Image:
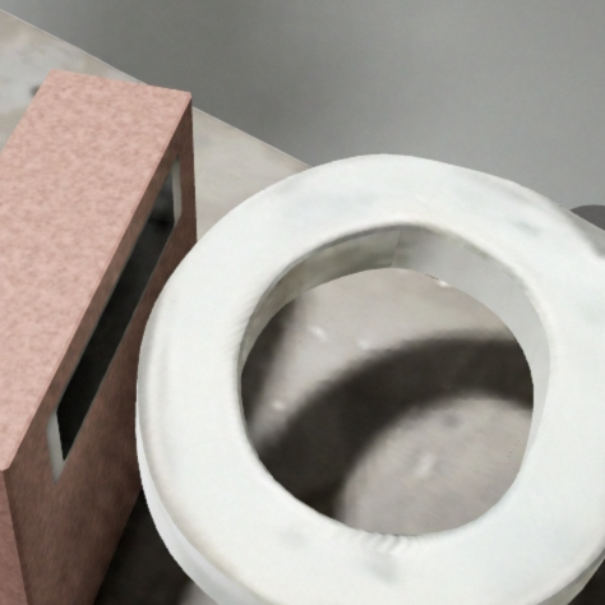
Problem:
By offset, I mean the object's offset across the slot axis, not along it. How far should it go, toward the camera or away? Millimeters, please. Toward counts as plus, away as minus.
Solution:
-2.3 mm

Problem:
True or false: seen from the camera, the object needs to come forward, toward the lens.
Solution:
False

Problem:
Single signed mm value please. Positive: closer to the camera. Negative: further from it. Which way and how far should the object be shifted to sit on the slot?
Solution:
-2.3

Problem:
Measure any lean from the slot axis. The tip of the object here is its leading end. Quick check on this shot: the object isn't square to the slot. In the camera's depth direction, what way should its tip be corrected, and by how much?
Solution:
Away from the camera, 8.7°

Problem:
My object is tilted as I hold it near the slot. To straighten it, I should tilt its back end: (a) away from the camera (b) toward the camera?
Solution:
b

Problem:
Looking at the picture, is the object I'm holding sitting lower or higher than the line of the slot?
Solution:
lower

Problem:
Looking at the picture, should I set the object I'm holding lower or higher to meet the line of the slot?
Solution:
higher
